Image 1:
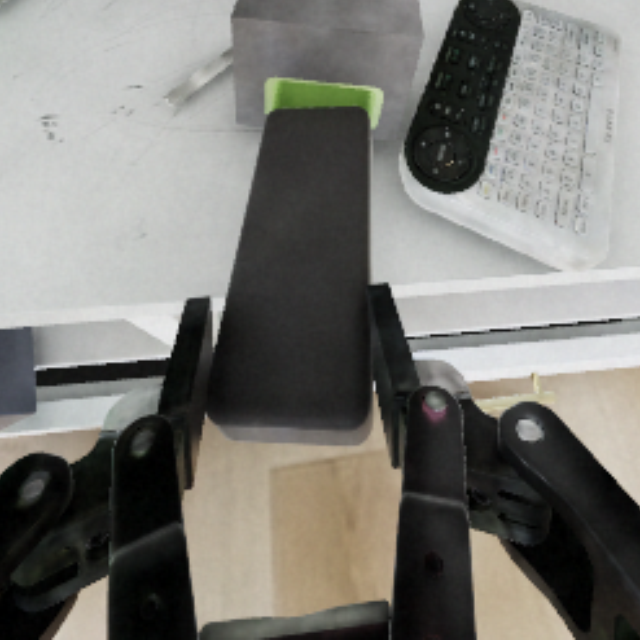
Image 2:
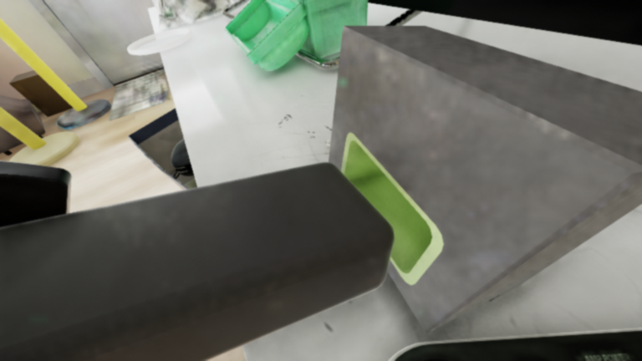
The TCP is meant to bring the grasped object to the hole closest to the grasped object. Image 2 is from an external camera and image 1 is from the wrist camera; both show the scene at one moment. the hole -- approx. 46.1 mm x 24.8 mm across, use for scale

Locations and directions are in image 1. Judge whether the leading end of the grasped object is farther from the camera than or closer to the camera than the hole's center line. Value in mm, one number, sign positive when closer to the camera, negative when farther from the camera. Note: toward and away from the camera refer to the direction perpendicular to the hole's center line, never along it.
-4.6

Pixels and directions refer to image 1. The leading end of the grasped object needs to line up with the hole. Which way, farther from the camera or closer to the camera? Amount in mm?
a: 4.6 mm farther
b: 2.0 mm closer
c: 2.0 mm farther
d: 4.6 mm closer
d

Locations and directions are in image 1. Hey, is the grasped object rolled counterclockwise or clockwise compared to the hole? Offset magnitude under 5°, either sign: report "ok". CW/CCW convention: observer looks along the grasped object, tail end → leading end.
counterclockwise

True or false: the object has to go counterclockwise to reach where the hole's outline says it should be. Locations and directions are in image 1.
False.

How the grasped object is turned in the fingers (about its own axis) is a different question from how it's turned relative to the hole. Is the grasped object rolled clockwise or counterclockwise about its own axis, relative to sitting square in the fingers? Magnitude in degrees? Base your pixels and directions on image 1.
9° counterclockwise

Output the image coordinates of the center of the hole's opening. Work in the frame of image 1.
(323, 104)

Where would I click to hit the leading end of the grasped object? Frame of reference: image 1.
(320, 121)

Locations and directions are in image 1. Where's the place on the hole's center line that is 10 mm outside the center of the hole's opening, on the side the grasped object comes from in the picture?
(321, 121)

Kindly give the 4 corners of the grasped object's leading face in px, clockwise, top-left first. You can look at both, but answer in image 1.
(271, 105), (364, 103), (367, 135), (280, 137)

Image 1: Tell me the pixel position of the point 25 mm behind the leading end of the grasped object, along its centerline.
(315, 168)

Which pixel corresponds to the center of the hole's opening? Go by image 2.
(375, 201)

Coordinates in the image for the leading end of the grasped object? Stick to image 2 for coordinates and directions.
(358, 213)

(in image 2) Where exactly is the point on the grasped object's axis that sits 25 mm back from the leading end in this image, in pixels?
(290, 233)

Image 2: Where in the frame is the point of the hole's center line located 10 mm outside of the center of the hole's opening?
(350, 208)

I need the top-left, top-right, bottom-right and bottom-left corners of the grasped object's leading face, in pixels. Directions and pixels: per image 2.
(334, 160), (401, 229), (388, 280), (333, 203)

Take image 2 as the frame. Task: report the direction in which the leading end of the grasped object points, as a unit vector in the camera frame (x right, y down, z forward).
[0.93, -0.21, 0.30]

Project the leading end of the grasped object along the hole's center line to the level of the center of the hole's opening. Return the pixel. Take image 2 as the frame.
(372, 208)

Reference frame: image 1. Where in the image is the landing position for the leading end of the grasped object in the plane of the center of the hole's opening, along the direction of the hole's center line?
(321, 111)
